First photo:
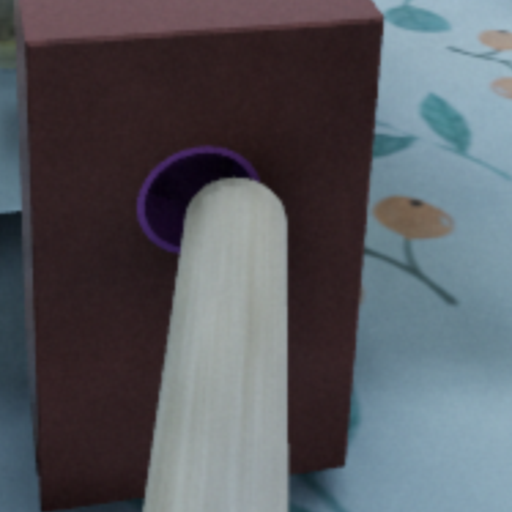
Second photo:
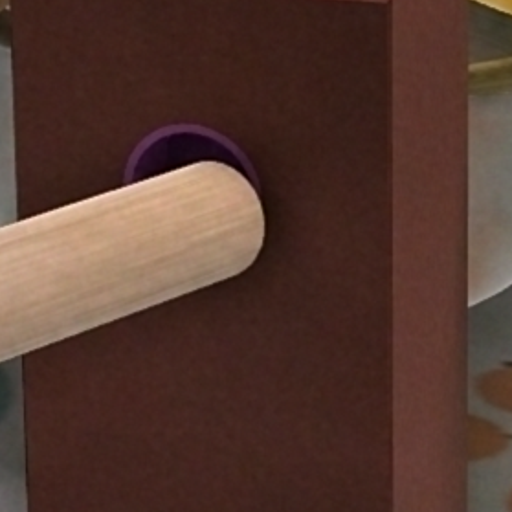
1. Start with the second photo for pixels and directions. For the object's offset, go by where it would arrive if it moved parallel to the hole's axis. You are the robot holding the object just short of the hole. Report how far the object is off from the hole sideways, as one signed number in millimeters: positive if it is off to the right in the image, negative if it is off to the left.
+5.4 mm

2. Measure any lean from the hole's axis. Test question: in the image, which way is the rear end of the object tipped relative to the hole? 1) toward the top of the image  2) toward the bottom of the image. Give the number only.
1

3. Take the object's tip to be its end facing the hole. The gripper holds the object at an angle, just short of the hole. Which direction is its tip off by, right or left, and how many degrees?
Right, 14 degrees

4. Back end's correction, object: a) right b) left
a

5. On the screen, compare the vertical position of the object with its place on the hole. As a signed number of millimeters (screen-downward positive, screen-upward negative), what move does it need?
-1.6 mm
